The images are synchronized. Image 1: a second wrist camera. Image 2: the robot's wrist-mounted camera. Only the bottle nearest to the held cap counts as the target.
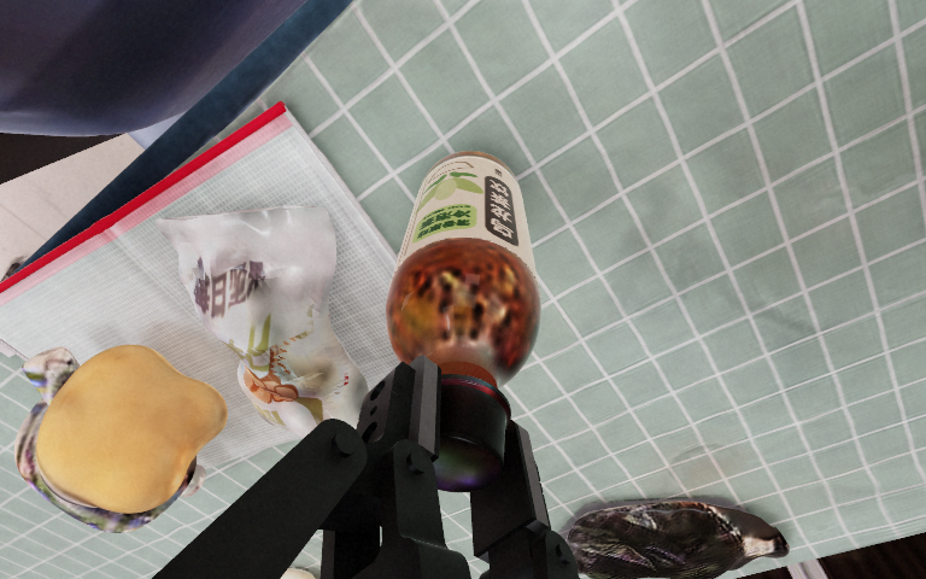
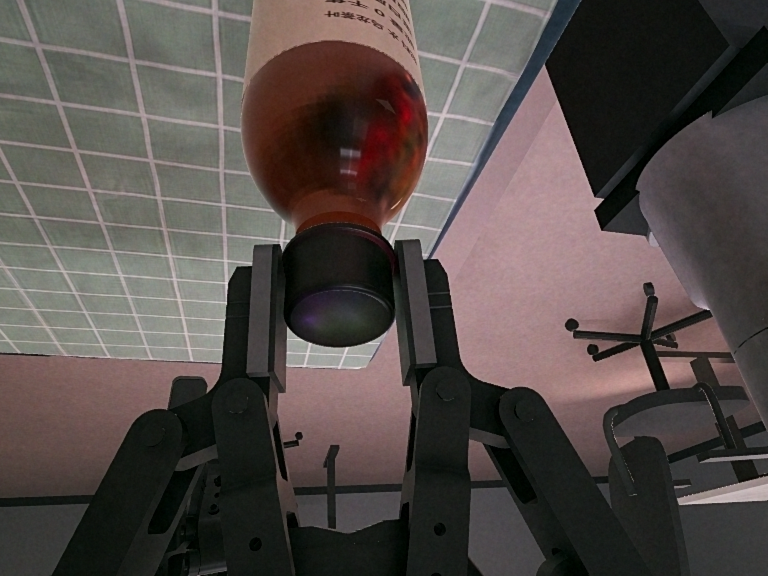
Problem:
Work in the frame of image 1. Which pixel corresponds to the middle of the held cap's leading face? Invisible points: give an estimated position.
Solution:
(459, 408)
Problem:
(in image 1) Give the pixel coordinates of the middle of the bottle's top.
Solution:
(458, 390)
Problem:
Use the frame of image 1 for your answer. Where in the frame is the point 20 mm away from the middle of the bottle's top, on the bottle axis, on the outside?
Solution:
(456, 438)
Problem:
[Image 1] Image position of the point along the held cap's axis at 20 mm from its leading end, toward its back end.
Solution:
(450, 465)
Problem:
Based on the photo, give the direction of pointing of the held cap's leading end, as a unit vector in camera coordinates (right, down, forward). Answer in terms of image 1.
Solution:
[0.12, -0.62, 0.77]
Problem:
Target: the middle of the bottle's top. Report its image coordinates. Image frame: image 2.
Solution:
(339, 239)
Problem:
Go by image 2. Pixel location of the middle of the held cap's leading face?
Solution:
(339, 262)
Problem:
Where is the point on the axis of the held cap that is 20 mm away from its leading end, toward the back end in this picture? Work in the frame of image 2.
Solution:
(340, 317)
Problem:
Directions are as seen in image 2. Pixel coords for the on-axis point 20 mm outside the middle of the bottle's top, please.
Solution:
(340, 296)
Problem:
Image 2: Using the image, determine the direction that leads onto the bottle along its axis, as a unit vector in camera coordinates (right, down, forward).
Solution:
[-0.07, -0.85, 0.52]
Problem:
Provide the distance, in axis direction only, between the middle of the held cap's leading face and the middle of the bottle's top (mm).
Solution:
8.2 mm
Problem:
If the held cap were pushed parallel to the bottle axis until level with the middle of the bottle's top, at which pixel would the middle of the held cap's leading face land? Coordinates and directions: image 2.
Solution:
(338, 240)
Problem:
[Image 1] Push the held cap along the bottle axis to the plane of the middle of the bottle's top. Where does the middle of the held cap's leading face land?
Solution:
(460, 389)
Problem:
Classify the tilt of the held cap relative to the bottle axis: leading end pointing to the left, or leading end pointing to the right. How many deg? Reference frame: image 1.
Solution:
Right, 4°
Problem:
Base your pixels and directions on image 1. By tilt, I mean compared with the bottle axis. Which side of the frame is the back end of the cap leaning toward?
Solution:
Left
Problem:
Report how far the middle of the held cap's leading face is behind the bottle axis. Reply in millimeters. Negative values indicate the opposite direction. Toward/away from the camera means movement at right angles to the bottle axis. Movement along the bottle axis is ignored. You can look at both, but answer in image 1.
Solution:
-0.4
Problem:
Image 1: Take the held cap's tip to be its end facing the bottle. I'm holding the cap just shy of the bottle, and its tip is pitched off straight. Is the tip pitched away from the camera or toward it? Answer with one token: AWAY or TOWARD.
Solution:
TOWARD
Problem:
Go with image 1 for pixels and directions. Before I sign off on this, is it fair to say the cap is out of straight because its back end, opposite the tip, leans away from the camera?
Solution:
Yes
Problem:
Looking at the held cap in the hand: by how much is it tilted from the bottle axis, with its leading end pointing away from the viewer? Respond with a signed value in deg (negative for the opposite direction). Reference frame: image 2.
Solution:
+7
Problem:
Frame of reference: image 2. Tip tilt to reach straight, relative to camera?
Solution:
7° toward the camera.
